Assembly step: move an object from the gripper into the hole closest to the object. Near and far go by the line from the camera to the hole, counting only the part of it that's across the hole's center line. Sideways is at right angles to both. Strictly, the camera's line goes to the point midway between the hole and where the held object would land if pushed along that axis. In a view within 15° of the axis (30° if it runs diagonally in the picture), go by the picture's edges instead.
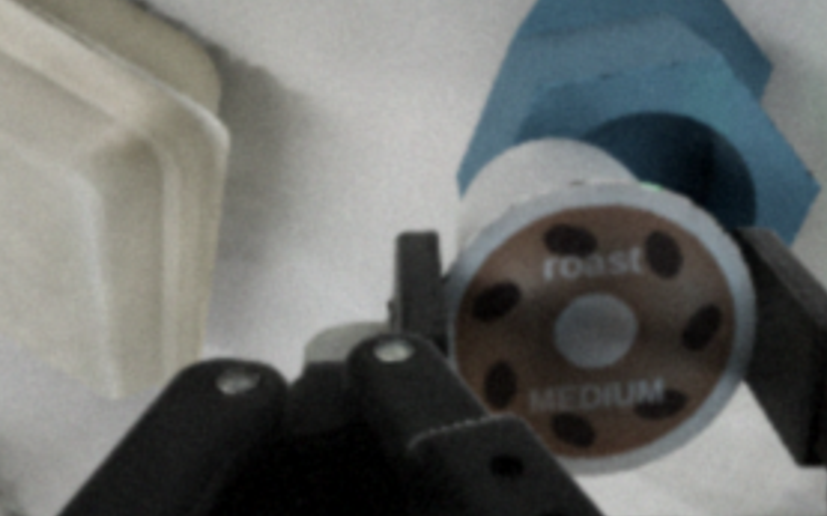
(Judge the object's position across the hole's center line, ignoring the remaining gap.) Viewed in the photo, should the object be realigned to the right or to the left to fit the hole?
Right
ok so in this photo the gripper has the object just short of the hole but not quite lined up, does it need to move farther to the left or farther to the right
farther to the right
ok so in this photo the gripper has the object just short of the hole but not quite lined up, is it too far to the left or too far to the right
too far to the left
